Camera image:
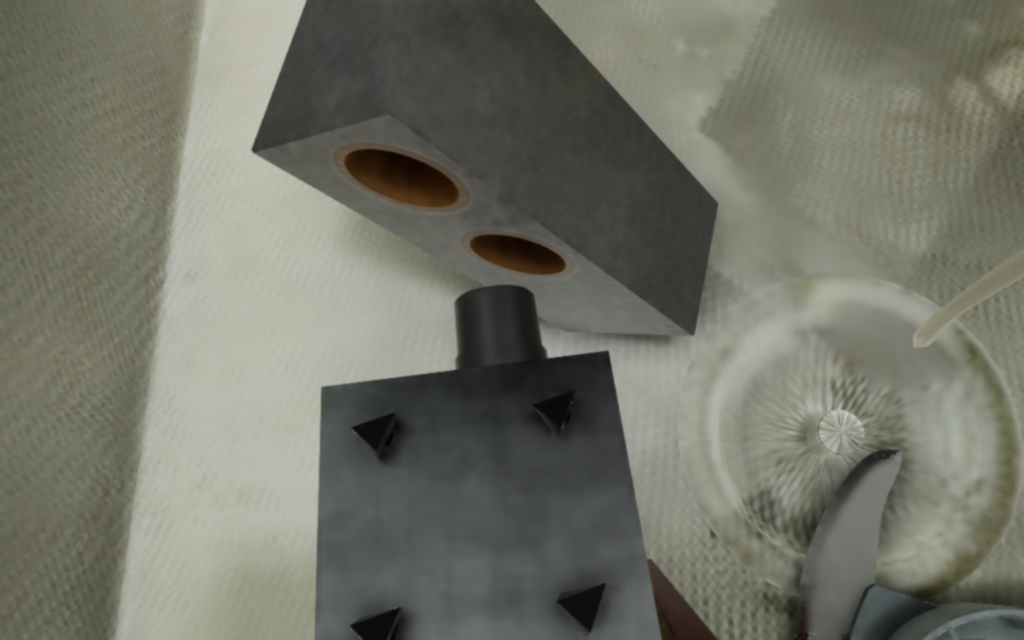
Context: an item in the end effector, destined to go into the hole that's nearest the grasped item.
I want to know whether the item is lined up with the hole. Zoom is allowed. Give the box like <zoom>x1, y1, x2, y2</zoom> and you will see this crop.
<zoom>360, 190, 610, 440</zoom>
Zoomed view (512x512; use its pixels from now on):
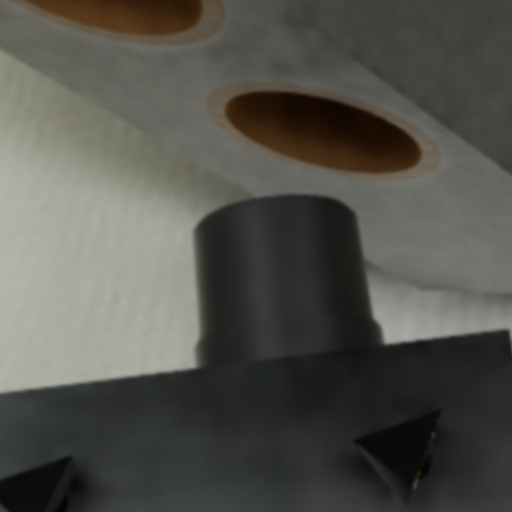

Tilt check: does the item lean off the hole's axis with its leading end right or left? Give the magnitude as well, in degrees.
Left, 20 degrees

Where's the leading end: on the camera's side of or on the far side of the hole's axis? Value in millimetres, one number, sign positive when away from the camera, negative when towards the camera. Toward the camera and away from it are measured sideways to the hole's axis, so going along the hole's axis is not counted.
-4

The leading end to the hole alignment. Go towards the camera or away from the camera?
Away

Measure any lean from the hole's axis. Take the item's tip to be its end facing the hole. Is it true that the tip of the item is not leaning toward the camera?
Yes

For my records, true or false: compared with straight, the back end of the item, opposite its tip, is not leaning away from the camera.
True

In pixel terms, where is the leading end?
[273, 218]

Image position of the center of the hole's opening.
[322, 134]

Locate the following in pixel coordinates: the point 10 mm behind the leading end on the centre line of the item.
[284, 311]

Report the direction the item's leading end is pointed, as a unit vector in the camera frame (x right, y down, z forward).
[-0.12, -0.96, 0.25]

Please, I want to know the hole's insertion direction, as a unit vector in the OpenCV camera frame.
[0.24, -0.94, 0.24]

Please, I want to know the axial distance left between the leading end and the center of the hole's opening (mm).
12 mm

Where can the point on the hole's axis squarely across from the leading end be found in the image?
[297, 235]

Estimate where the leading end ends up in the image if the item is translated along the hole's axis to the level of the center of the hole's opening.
[299, 115]

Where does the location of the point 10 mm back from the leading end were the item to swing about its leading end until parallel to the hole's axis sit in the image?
[249, 310]
